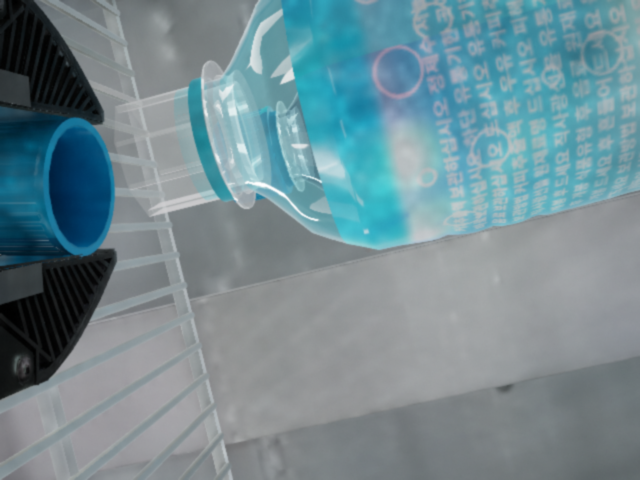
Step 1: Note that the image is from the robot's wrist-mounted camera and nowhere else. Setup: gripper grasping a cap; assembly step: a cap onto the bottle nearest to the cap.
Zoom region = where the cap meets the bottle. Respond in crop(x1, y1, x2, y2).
crop(0, 20, 280, 300)
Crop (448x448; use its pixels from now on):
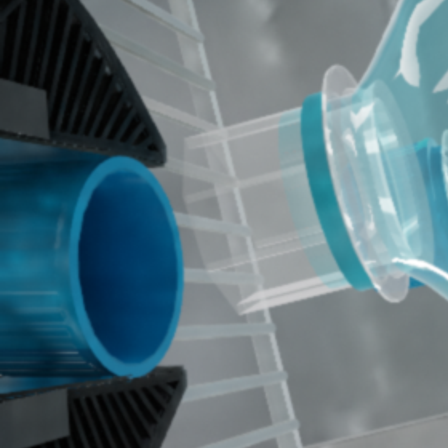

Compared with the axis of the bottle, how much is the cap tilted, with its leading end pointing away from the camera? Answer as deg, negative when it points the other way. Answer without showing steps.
-6

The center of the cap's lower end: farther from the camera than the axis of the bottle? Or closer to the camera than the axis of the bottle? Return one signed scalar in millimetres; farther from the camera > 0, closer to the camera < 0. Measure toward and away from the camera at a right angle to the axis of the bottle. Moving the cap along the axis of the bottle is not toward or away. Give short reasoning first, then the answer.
Leading end at (132, 268), bottle at (223, 223)
Gap along the axis ≈ 16.2 mm
Pushed straight on, it lands at (238, 240)
Its miss has a component of 10.7 px farther from the camera
Scale that way ≈ 2.3 px/mm
Offset = 10.7 / 2.3 = 4.7 mm
So: 4.7

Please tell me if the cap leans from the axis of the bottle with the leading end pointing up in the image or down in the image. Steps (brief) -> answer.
Leading end at (132, 268)
20 mm back along its center line: (6, 272)
If it were straight, that would be at (4, 301)
The difference has a component of 27.5 px up in the image
At about 6.99 px/mm, that's 27.5 / 6.99 = 3.9 mm
Its tail end leans asin(3.9 / 20) = 11° that way, so its leading end points down in the image
So: Down

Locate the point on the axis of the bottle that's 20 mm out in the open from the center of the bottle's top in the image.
(88, 259)

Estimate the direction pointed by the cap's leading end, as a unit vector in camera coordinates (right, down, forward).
[0.98, -0.02, -0.20]

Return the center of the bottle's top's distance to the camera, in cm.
17.2 cm

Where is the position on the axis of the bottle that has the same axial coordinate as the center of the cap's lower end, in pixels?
(113, 252)
